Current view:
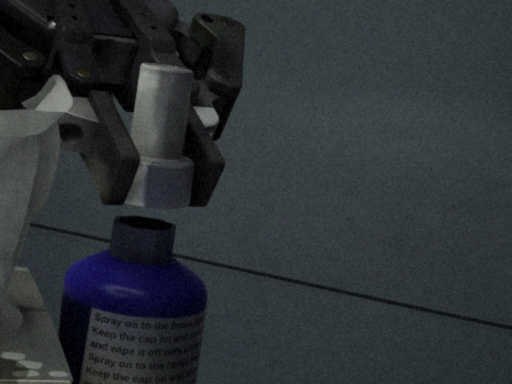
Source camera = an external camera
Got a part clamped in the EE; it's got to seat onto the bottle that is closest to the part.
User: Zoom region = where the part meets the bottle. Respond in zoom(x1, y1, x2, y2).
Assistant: zoom(0, 40, 290, 330)
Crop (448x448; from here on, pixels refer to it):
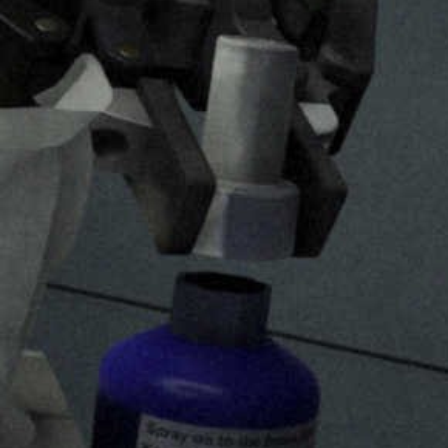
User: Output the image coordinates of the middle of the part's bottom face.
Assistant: (230, 245)
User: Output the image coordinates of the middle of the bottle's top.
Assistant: (224, 282)
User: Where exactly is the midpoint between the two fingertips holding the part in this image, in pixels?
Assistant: (255, 226)
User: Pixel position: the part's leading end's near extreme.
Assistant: (228, 259)
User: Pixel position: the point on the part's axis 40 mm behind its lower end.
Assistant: (254, 69)
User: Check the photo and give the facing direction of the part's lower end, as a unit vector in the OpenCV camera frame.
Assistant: [-0.16, 0.97, 0.20]
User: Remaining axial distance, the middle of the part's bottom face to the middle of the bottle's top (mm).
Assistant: 8.8 mm
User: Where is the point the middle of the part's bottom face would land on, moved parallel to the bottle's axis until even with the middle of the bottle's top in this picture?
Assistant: (224, 282)
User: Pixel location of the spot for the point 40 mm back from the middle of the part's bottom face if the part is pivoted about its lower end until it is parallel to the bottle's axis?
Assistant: (255, 69)
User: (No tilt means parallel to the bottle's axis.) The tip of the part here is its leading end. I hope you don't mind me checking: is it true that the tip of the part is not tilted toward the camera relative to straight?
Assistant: Yes
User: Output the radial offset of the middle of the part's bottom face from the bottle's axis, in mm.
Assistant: 0.3 mm
